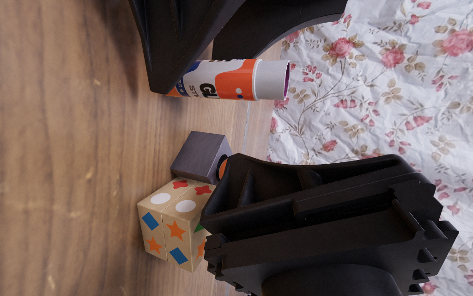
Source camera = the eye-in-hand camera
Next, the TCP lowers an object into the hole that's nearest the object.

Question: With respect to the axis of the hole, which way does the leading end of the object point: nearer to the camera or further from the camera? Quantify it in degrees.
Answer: 28° further
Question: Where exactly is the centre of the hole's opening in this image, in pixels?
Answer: [222, 168]
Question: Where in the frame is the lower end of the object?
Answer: [229, 170]
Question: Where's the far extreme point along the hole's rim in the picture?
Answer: [227, 169]
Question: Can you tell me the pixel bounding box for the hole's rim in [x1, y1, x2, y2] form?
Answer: [216, 154, 228, 182]
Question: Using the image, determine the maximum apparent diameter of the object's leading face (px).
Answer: 28
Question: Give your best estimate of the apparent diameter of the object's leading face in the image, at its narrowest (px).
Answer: 20
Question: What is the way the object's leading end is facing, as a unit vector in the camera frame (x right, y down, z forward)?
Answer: [-0.64, -0.17, 0.75]
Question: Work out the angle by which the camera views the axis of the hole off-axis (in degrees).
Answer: 67
